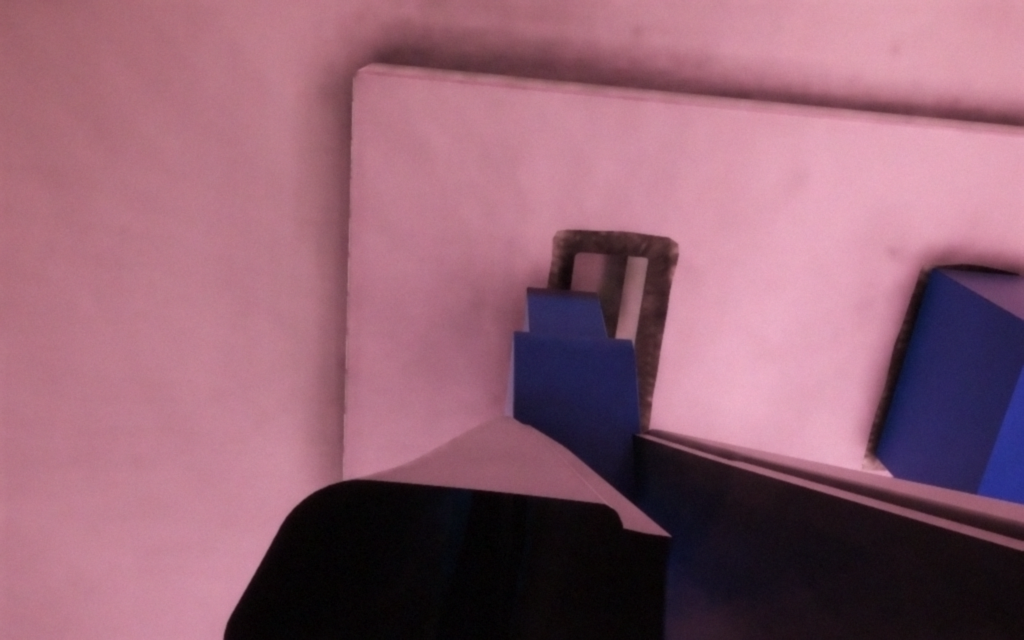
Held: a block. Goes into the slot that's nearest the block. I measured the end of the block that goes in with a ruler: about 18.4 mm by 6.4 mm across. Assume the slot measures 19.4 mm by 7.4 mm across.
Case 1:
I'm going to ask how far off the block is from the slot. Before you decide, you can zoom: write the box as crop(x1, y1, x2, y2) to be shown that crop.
crop(420, 200, 770, 550)
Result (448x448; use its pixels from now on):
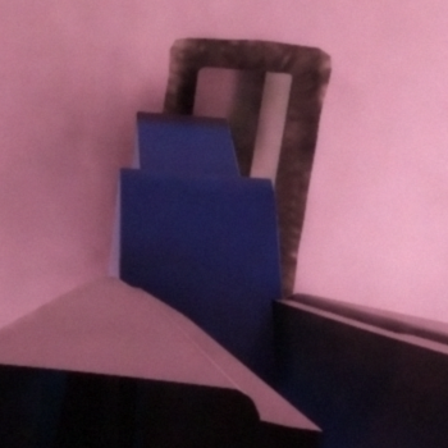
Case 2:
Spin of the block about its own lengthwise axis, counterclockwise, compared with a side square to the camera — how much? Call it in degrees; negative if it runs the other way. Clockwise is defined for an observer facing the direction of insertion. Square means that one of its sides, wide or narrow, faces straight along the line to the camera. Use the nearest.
-11
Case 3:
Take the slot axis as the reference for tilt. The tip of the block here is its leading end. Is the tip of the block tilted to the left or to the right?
The tip is tilted to the right.
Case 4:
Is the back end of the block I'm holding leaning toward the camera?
No.
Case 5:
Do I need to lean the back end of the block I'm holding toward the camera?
Yes.
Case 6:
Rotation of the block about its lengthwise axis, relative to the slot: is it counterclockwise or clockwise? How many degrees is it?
Counterclockwise, 1°
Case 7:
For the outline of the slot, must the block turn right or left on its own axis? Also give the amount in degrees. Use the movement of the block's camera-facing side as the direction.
Right, 1°
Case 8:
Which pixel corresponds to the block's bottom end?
[167, 224]
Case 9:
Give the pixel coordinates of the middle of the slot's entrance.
[229, 189]
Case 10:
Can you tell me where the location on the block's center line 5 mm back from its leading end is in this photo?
[171, 263]
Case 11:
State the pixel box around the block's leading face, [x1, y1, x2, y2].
[113, 111, 227, 324]
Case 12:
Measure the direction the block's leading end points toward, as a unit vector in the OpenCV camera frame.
[-0.01, -0.49, 0.87]
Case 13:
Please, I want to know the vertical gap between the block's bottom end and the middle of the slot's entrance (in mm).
3.3 mm
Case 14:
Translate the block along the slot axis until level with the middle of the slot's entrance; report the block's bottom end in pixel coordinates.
[163, 205]
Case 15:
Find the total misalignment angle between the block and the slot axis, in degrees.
8°
